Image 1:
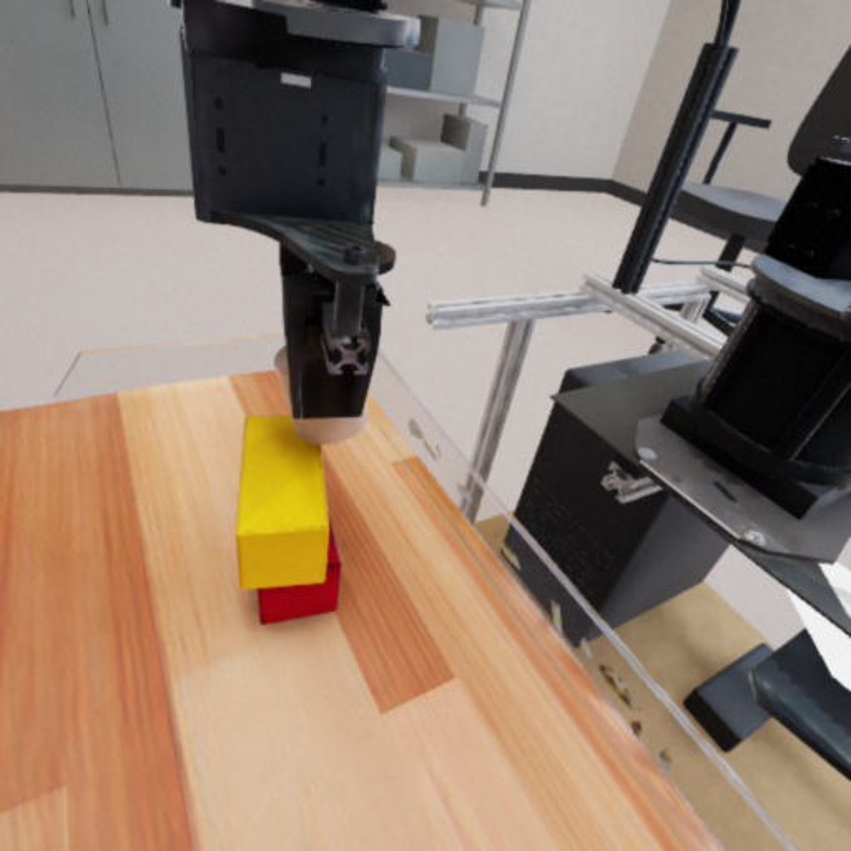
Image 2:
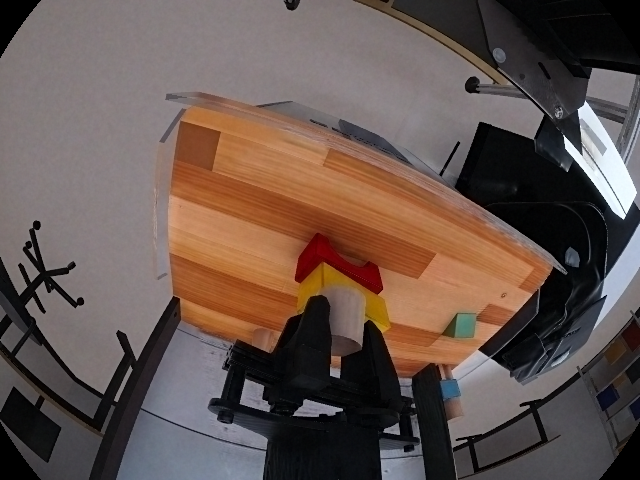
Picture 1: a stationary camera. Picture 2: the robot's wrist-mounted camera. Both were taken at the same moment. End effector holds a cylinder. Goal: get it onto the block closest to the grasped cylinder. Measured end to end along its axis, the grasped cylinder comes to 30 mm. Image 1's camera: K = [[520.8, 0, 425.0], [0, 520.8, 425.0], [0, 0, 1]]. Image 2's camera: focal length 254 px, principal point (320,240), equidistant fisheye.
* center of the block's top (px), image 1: (282,464)
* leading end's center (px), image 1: (331,420)
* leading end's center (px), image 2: (340,299)
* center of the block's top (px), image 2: (345,322)
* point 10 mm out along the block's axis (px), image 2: (346,334)
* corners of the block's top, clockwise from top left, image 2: (295,314), (322,290), (391,328), (363,347)
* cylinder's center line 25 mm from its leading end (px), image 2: (335,338)
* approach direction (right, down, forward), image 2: [0.03, -0.53, 0.85]
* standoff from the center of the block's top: 4.3 mm
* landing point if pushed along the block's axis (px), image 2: (340,293)
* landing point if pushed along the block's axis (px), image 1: (330,428)
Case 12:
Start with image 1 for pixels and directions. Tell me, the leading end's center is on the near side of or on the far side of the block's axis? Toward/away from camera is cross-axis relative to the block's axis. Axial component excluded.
far side
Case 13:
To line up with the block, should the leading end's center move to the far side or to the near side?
near side
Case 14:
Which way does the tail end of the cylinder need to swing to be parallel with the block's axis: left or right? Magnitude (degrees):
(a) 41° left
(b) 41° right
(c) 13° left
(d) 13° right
d
